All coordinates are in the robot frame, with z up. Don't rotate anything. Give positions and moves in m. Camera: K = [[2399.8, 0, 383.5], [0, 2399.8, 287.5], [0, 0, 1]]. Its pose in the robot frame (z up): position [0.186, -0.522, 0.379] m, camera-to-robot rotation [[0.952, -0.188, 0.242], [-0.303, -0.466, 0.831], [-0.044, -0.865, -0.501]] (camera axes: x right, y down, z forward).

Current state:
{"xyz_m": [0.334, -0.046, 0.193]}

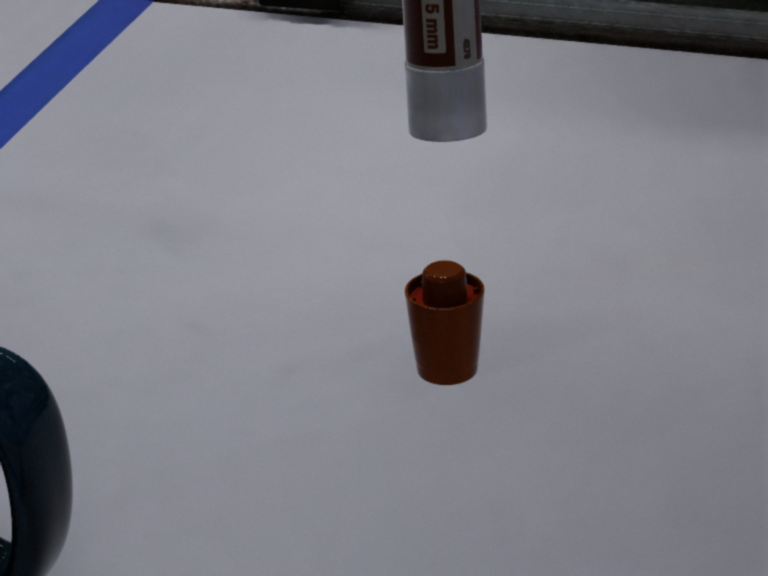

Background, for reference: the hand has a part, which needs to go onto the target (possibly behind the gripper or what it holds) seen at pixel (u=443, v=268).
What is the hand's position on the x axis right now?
0.334
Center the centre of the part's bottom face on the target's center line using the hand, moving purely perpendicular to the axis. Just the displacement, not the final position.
[-0.002, 0.000, 0.000]
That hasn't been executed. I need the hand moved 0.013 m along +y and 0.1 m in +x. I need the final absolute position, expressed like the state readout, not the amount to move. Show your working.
Now at [0.334, -0.046, 0.193]
Move by [0.100, 0.013, 0.000]
x: 0.334 + 0.100 = 0.434
y: -0.046 + 0.013 = -0.033
z: 0.193 + 0.000 = 0.193
Answer: [0.434, -0.033, 0.193]
